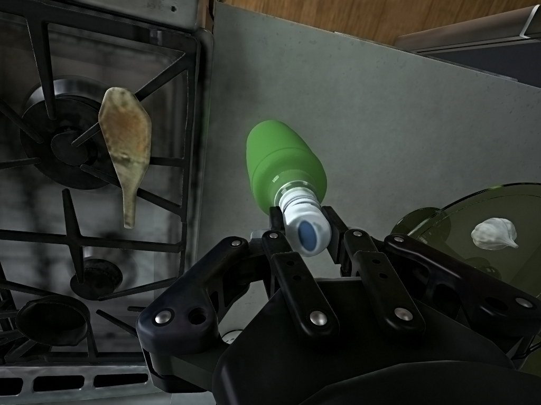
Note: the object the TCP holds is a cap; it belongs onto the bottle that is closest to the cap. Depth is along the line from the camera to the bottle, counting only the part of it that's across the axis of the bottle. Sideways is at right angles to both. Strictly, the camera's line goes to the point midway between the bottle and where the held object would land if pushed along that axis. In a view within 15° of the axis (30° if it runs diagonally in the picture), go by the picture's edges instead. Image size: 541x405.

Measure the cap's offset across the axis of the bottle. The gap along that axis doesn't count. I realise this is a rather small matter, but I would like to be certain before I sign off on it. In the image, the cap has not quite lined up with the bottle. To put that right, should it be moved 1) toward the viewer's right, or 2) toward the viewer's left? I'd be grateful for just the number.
1

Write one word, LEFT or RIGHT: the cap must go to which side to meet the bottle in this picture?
RIGHT

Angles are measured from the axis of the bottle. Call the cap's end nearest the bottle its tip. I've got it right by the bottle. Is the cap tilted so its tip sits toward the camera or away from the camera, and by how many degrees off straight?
Tip away from the camera, 10°

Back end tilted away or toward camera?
toward

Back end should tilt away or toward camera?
away
